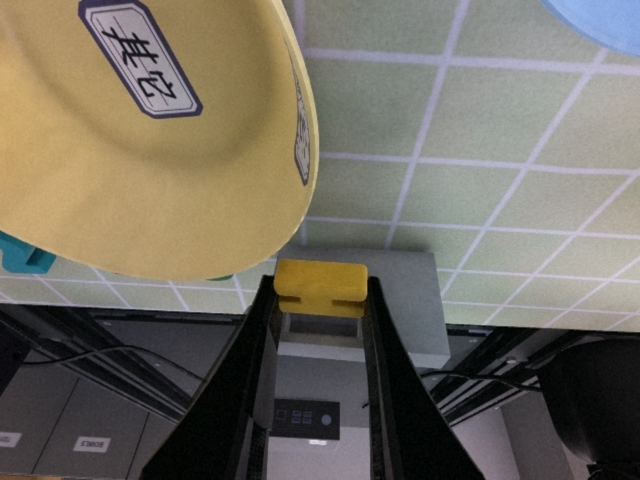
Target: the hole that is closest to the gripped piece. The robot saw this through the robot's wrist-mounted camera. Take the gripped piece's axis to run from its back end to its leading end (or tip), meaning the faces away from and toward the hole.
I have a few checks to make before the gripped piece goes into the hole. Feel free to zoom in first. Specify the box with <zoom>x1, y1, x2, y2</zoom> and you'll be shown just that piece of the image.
<zoom>260, 250, 420, 410</zoom>
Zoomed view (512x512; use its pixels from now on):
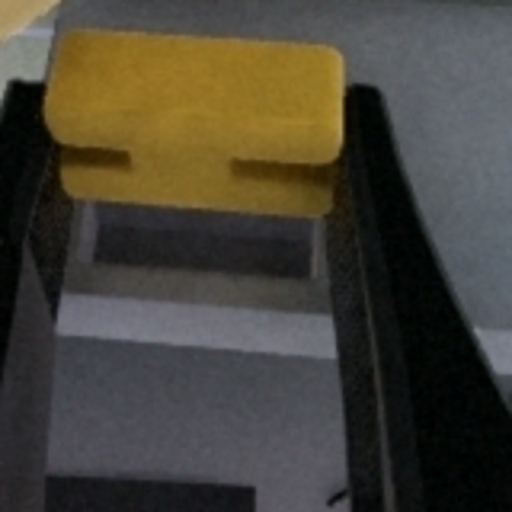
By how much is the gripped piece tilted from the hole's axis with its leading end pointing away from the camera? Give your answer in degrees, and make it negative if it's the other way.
-1
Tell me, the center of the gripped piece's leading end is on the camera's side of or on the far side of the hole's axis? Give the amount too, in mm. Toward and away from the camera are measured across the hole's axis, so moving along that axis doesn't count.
2 mm to the camera's side
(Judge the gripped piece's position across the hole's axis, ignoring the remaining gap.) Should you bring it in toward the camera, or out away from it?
Out away from it
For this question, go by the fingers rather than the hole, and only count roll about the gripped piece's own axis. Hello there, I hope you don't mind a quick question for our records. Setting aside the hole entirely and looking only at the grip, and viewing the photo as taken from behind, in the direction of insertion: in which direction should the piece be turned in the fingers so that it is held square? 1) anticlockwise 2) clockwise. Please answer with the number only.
1
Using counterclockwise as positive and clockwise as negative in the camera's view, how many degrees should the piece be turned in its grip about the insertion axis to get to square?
+4°
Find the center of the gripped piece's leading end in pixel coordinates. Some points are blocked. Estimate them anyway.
[199, 171]
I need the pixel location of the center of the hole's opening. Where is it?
[198, 232]
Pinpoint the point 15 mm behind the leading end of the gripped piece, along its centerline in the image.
[195, 109]
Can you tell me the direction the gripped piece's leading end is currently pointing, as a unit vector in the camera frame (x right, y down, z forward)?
[0.03, 0.64, 0.76]
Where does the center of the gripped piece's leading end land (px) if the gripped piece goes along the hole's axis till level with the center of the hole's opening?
[203, 243]
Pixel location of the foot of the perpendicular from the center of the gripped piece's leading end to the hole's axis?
[194, 159]
